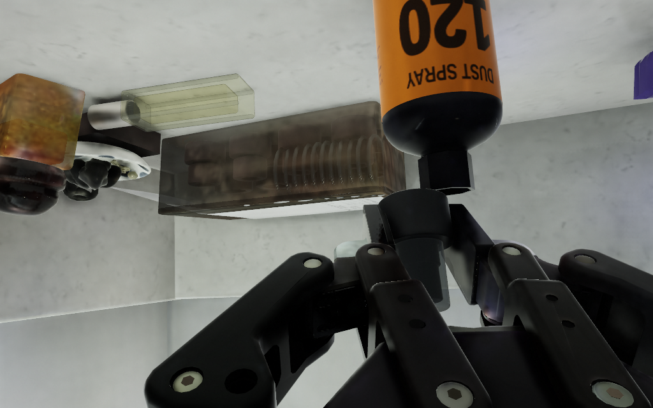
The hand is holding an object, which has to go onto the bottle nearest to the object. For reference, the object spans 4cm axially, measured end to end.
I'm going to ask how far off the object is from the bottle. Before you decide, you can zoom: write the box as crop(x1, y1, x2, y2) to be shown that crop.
crop(310, 90, 530, 310)
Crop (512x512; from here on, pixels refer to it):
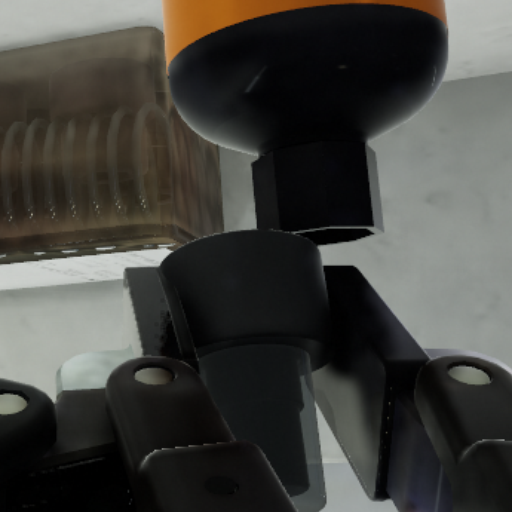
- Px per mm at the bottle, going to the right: 6.1

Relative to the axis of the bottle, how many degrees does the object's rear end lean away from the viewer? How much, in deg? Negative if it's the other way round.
-16

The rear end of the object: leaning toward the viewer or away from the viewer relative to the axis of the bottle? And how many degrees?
16° toward
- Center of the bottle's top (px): (320, 237)
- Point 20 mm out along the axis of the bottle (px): (331, 355)

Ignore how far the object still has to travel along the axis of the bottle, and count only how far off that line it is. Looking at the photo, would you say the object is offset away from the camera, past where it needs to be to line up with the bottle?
No

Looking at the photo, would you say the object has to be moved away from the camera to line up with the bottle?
Yes
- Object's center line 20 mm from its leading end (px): (252, 380)
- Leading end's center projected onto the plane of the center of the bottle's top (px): (235, 235)
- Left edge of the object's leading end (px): (158, 273)
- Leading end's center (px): (238, 262)
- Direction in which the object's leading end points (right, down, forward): [-0.03, -0.91, 0.41]

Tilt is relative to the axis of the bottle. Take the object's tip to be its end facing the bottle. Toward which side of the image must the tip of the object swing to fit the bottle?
Right

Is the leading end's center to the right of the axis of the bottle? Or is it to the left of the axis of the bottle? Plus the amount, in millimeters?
14 mm left

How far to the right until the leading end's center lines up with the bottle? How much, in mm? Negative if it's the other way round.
14
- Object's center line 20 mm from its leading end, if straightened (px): (248, 386)
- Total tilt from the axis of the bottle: 16°
